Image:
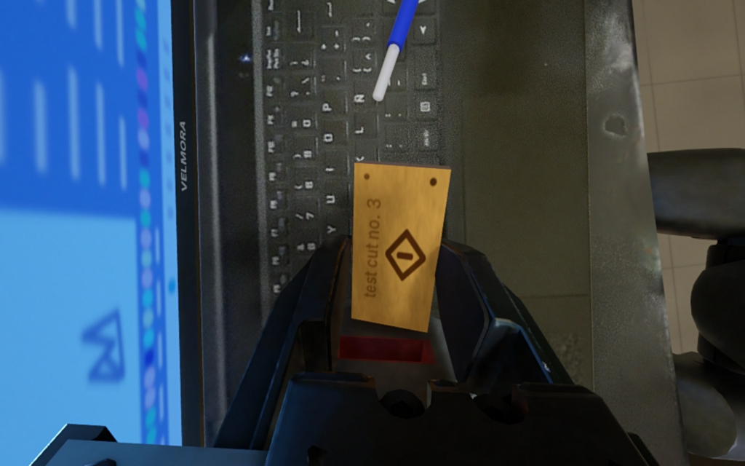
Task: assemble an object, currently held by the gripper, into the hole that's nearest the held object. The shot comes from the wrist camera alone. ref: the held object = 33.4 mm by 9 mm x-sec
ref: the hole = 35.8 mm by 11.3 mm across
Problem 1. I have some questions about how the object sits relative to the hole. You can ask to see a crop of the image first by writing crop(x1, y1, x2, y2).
crop(270, 140, 540, 410)
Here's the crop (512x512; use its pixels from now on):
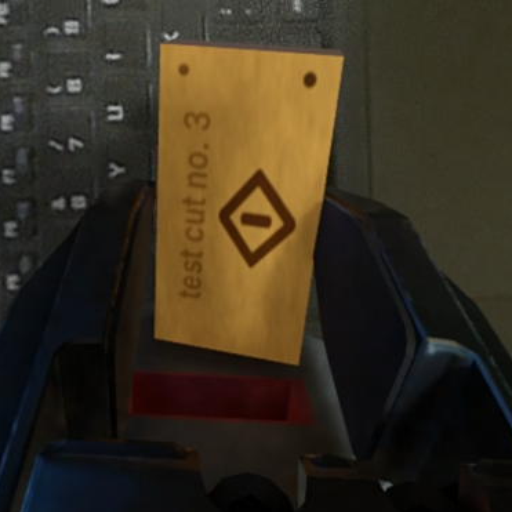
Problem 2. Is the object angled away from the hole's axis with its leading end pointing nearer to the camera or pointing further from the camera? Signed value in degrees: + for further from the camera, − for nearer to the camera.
1
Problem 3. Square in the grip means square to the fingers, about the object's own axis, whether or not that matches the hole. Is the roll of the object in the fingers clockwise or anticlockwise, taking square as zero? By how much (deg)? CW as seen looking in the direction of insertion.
11° clockwise
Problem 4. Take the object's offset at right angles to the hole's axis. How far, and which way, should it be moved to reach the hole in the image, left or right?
2.0 mm left
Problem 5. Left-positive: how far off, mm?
-2.0 mm
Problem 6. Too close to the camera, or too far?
Too far.
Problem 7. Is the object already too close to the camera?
No
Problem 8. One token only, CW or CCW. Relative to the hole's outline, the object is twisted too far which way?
CW
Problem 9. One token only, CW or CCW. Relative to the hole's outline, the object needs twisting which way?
CCW
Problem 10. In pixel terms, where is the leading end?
x=227, y=339
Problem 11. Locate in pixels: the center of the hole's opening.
x=213, y=396
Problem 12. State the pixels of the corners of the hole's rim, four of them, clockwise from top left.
x=132, y=372, x=292, y=381, x=302, y=421, x=125, y=412
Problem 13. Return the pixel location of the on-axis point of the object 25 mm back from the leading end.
x=235, y=247
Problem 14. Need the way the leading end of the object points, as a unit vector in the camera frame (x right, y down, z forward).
[-0.04, 0.93, 0.37]
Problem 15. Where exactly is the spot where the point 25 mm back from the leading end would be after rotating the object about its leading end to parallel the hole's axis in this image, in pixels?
x=236, y=246
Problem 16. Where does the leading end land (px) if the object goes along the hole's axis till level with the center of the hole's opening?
x=226, y=350
